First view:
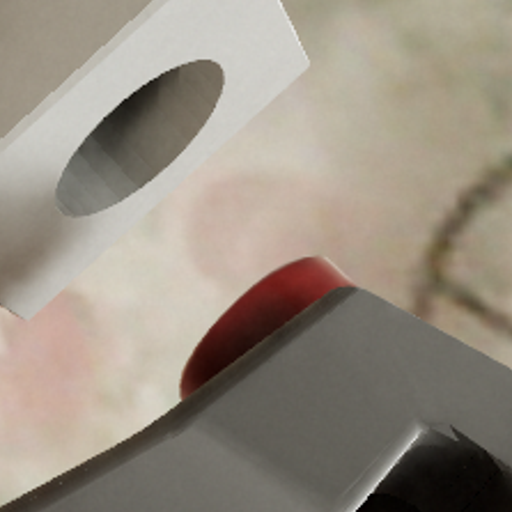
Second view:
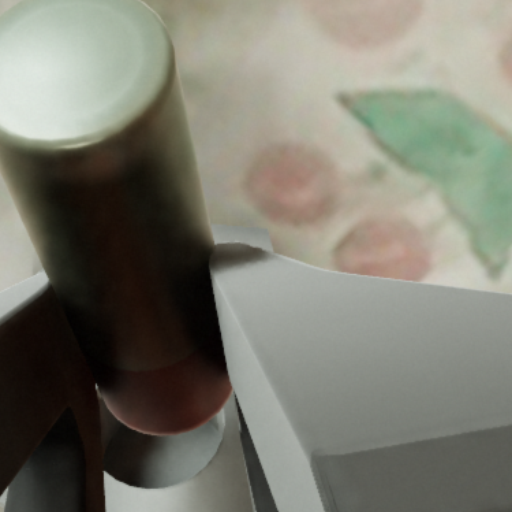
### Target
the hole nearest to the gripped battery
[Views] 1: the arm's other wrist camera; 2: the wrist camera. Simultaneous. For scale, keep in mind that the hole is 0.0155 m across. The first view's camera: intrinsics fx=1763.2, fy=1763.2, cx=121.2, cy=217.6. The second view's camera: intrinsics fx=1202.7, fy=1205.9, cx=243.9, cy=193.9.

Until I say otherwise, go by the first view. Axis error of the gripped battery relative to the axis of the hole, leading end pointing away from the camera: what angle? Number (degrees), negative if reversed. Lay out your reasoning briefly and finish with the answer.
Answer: If it were straight, the gripped battery would be seen about 75° from end-on
It's seen about 74° from end-on
Its tail end leans 75 - 74 = 1° closer to the camera, so its leading end points farther from the camera
Answer: +1
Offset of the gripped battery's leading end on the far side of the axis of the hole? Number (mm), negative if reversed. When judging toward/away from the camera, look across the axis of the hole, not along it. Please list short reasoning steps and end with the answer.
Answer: The first view: leading end at (237, 313), hole at (141, 140)
The second view: leading end at (170, 376), hole at (154, 420)
Let g be the gap along the axis, d the offset away from the first view's camera, and s the offset to the right in the first view
s ≈ -3.1 mm
In the first view it looks 13.3 mm out along the axis: 0.93 g + 0.36 d = 13.3
In the second view it looks 2.5 mm across the axis (right is positive): 0.62 d - 0.78 s = 2.5
Solving: g = 14.2 mm, d = 0.1 mm
Answer: +0.1
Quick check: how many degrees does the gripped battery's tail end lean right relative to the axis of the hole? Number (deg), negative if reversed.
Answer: +3
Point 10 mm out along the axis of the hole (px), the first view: (231, 239)
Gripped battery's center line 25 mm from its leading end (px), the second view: (129, 250)
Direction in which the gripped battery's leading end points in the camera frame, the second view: [0.09, 0.54, 0.83]
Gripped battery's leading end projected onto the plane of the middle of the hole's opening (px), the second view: (180, 430)
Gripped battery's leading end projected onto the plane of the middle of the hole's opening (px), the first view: (109, 169)
